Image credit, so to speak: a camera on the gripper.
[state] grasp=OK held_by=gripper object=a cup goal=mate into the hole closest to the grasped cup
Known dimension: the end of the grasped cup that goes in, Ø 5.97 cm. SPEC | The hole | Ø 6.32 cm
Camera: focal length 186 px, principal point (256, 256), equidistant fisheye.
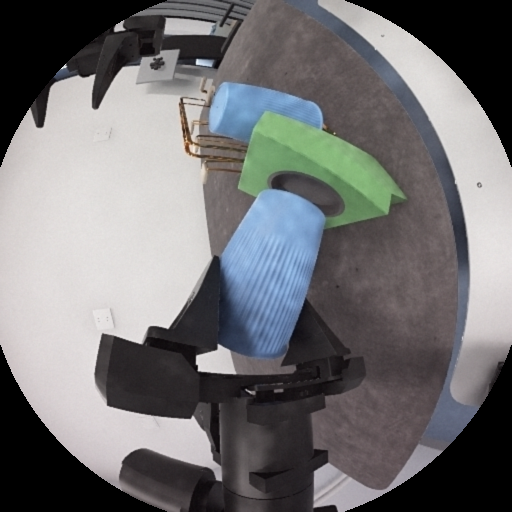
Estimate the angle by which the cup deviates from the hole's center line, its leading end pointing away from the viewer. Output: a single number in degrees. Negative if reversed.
-3
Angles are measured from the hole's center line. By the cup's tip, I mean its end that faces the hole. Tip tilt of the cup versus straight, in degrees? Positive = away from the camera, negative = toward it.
-3°
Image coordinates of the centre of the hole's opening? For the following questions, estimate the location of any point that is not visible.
(305, 196)
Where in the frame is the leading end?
(292, 207)
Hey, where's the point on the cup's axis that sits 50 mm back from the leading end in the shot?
(268, 264)
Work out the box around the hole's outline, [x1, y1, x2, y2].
[271, 173, 340, 215]
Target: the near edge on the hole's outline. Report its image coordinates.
(313, 179)
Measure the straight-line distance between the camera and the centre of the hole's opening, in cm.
16.3 cm
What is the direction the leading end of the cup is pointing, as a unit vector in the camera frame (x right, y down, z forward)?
[0.40, -0.92, 0.02]
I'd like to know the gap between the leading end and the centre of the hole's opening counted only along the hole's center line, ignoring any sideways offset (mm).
15.3 mm
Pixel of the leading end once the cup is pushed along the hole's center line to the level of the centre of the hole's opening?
(298, 191)
